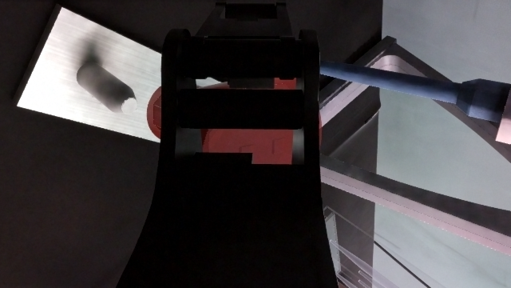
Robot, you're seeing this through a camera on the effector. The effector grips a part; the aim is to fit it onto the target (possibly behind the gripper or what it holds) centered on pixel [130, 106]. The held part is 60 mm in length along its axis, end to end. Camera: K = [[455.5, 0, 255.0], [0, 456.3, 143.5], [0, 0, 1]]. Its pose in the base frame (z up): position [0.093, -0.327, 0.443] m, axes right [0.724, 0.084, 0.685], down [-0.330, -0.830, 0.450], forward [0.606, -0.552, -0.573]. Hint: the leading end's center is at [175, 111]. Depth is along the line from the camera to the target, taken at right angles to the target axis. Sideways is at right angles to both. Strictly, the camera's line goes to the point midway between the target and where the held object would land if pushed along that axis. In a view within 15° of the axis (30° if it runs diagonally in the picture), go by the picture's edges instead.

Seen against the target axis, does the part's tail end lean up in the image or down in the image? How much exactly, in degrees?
up, 5.9 deg

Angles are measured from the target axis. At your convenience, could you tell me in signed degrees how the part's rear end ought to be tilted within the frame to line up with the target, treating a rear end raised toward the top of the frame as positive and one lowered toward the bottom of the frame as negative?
-5.9°

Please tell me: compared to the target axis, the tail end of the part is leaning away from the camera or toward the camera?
toward

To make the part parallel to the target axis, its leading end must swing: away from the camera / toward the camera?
toward

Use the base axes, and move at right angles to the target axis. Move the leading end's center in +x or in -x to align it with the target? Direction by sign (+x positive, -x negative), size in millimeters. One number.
-7.2

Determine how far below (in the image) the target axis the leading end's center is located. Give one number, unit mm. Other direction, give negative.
-9.8

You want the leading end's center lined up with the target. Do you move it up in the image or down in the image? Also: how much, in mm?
down, 9.8 mm

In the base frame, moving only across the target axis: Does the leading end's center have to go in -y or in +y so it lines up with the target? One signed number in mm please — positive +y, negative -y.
-6.7

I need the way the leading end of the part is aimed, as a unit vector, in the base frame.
[0.07, -0.23, -0.97]

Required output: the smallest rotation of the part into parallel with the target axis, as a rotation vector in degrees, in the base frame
[13, 4, 0]

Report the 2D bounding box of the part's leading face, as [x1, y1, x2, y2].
[146, 79, 202, 141]

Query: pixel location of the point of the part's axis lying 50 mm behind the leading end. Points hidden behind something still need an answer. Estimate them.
[248, 143]

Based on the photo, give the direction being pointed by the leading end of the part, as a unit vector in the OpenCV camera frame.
[-0.63, -0.27, 0.73]

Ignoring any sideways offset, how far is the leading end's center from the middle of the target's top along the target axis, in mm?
24.9 mm

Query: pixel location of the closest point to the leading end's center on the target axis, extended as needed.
[161, 130]

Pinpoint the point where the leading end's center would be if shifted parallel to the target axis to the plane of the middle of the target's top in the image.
[143, 88]

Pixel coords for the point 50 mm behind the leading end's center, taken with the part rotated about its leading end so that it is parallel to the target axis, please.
[256, 168]
